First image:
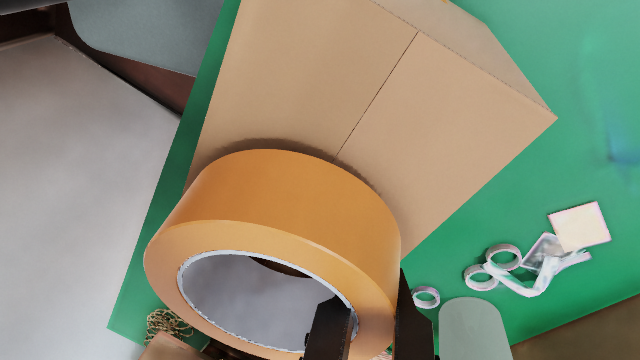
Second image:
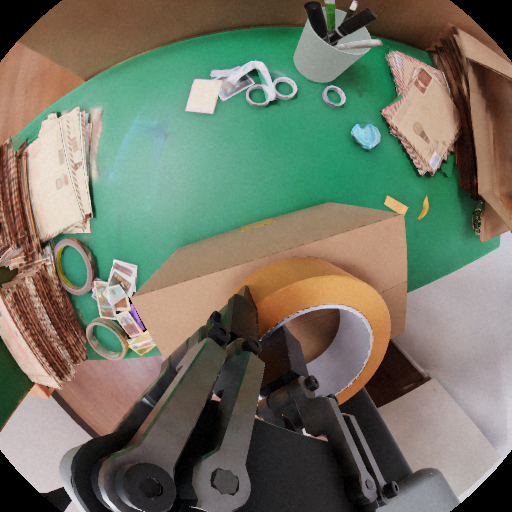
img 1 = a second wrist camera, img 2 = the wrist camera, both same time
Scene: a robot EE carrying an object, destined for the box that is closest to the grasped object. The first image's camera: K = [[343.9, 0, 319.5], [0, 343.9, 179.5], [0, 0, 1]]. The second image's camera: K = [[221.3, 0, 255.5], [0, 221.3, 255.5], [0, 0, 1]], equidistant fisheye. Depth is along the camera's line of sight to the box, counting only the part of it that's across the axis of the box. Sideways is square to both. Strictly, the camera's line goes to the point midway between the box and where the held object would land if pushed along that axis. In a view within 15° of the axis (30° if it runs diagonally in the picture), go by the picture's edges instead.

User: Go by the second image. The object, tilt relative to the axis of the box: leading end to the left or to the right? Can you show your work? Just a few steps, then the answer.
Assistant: Leading end at (294, 330)
30 mm back along its center line: (308, 353)
If it were straight, that would be at (305, 356)
The difference has a component of 3.9 px to the right
At about 1.59 px/mm, that's 3.9 / 1.59 = 2.5 mm
Its tail end leans asin(2.5 / 30) = 5° that way, so its leading end points to the left
Answer: Left

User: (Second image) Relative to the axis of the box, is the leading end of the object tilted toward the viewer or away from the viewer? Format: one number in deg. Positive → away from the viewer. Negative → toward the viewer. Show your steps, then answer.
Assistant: Leading end at (294, 330)
30 mm back along its center line: (308, 353)
If it were straight, that would be at (305, 356)
The difference has a component of 1.2 px toward the viewer
At about 1.07 px/mm, that's 1.2 / 1.07 = 1.1 mm
Its tail end leans asin(1.1 / 30) = 2° that way, so its leading end points away from the viewer
Answer: +2

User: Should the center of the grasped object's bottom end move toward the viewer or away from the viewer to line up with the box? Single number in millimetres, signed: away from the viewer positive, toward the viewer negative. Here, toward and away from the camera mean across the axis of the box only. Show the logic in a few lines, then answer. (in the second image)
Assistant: The second image: leading end at (294, 330), box at (292, 326)
The first image: leading end at (291, 235), box at (292, 222)
Let g be the gap along the axis, d the offset away from the second image's camera, and s the offset to the right in the second image
s ≈ 0.4 mm
In the second image it looks 3.3 mm out along the axis: 0.61 g + 0.8 d = 3.3
In the first image it looks 2.3 mm across the axis (right is positive): -1.0 d - 0.03 s = 2.3
Solving: g = 8.4 mm, d = -2.3 mm
Answer: +2.3
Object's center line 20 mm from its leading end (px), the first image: (280, 267)
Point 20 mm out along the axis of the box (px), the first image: (281, 249)
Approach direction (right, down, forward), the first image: [0.21, -0.58, 0.79]
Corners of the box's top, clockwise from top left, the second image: (129, 297), (404, 213), (404, 331), (194, 400)
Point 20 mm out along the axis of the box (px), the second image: (298, 342)
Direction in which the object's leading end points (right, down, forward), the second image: [-0.14, -0.21, 0.97]
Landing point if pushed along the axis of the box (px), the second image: (291, 324)
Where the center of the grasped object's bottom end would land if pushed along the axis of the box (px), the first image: (296, 224)
